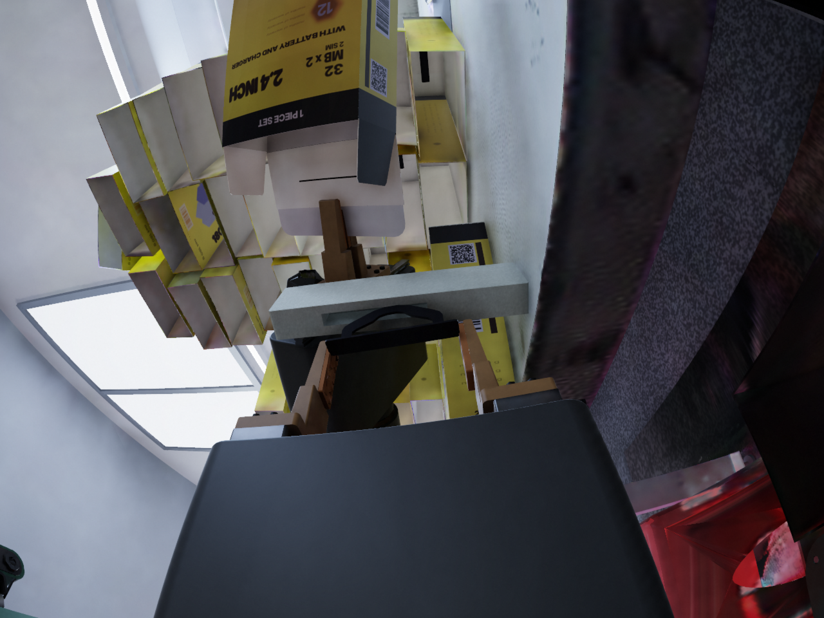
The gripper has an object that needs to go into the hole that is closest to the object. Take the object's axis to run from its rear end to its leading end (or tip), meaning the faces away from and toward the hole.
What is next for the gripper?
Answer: Swing the object's rear end 4 deg left and 13 deg toward the camera, pivoting on its leading end. Twist it 3 deg clockwise, as seen from its rear end. Move the object 8.4 mm left and 6.3 mm away from the camera. Then guide it straight in.
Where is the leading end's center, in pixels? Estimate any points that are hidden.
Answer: [391, 307]
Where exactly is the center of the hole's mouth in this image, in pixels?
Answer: [374, 314]
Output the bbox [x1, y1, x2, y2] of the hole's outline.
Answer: [321, 302, 428, 326]
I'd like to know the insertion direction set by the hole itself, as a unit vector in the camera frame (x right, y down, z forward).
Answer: [0.00, -0.41, 0.91]
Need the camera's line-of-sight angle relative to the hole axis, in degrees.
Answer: 25 deg
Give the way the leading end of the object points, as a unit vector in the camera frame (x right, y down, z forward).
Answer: [-0.04, -0.61, 0.79]
